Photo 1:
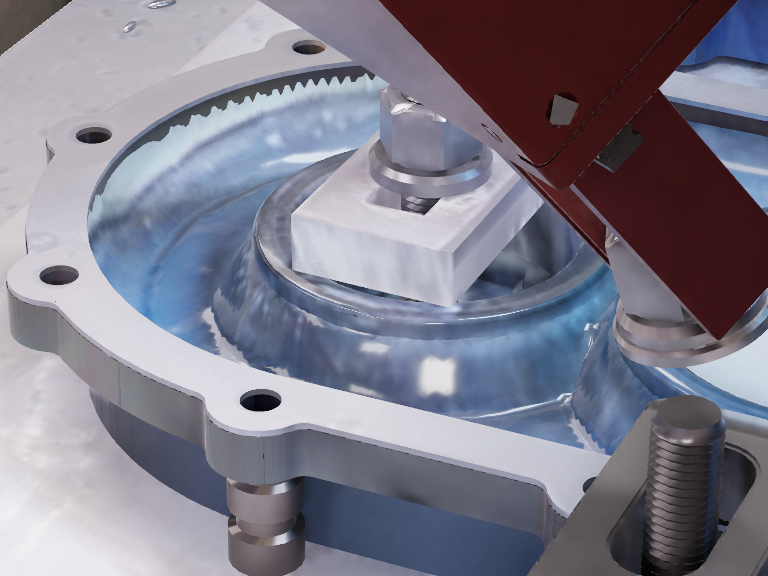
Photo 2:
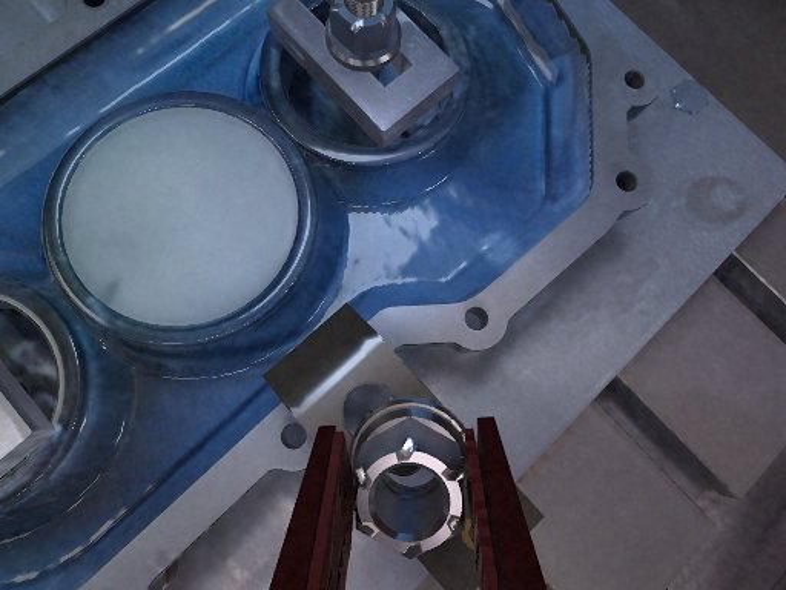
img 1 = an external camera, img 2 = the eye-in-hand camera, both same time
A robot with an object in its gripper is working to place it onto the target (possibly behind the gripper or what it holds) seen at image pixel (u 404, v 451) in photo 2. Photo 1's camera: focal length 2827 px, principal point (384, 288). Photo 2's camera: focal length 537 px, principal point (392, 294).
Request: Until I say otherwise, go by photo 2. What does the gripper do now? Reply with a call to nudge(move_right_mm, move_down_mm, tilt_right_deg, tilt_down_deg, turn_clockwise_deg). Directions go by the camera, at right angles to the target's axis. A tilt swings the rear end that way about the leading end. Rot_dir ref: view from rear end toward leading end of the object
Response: nudge(-0.1, 0.1, 7, -16, 0)
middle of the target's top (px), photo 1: (689, 412)
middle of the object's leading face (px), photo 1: (696, 319)
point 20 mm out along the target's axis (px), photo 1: (695, 324)
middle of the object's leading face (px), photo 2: (411, 457)
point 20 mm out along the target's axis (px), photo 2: (410, 457)
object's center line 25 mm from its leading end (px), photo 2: (409, 502)
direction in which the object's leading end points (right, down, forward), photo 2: [0.05, -0.07, 1.00]
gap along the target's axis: 0.0212 m
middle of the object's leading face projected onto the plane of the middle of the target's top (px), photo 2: (404, 451)
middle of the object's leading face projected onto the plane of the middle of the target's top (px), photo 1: (689, 412)
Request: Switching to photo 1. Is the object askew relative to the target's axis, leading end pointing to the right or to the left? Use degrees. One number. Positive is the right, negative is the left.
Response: 17
